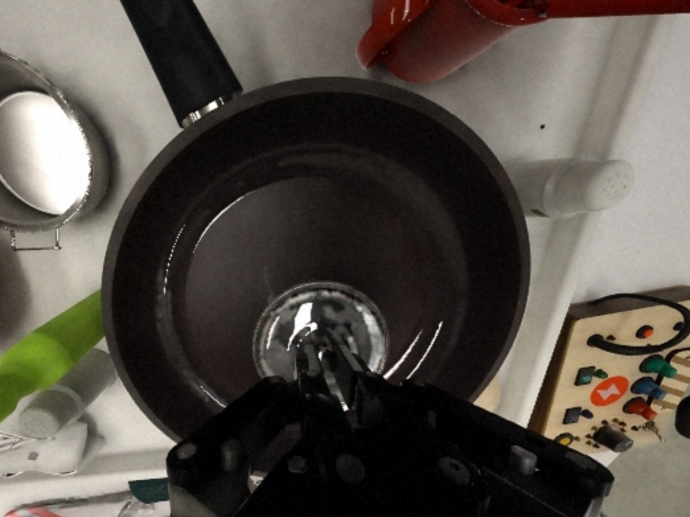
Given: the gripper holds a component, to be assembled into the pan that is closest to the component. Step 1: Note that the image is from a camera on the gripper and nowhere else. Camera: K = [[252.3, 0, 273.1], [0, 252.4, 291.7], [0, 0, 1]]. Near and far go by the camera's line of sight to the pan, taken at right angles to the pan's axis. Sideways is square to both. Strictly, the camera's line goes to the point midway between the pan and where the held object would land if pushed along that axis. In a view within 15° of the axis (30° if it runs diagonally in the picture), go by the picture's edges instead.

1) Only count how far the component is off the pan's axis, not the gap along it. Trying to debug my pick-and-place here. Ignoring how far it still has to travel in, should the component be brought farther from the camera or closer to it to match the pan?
Closer

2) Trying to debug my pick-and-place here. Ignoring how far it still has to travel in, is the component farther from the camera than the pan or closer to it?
Farther

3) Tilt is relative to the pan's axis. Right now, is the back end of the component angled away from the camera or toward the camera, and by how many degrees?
Toward the camera, 9 degrees

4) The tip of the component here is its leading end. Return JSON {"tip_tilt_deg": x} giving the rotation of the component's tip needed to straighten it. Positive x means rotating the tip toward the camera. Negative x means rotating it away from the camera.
{"tip_tilt_deg": 9}

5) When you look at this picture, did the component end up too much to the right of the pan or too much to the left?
left

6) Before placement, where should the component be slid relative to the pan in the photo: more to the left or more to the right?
It should be slid more to the right.
